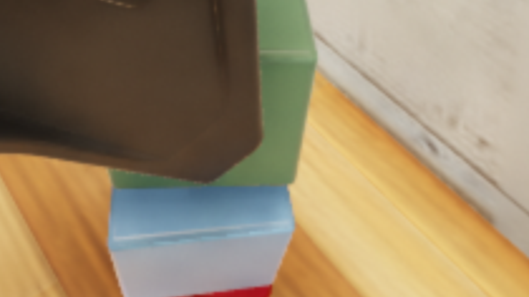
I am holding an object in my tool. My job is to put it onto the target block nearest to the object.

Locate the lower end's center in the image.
x=207, y=118

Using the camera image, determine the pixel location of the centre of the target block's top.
x=200, y=154

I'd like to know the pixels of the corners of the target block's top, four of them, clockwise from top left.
x=117, y=91, x=270, y=85, x=298, y=228, x=104, y=248

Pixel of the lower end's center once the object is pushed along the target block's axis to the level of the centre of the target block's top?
x=207, y=124

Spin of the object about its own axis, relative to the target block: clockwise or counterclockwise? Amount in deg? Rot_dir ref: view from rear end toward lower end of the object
clockwise, 5.4 degrees

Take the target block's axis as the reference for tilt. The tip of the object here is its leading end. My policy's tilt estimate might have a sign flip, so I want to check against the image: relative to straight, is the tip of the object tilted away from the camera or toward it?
The tip is tilted toward the camera.

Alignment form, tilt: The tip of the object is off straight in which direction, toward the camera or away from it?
The tip is off straight by 4.4° toward the camera.

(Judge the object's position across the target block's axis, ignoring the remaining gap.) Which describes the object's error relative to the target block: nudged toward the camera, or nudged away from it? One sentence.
It's nudged away from the camera.

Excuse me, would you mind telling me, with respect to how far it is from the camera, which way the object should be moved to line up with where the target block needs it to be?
Nearer the camera

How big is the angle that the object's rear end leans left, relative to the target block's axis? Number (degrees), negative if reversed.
3.6

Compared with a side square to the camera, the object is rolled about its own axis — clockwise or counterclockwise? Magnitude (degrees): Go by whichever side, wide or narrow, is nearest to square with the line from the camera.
clockwise, 3.6 degrees

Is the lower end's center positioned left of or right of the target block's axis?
right

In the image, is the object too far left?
No
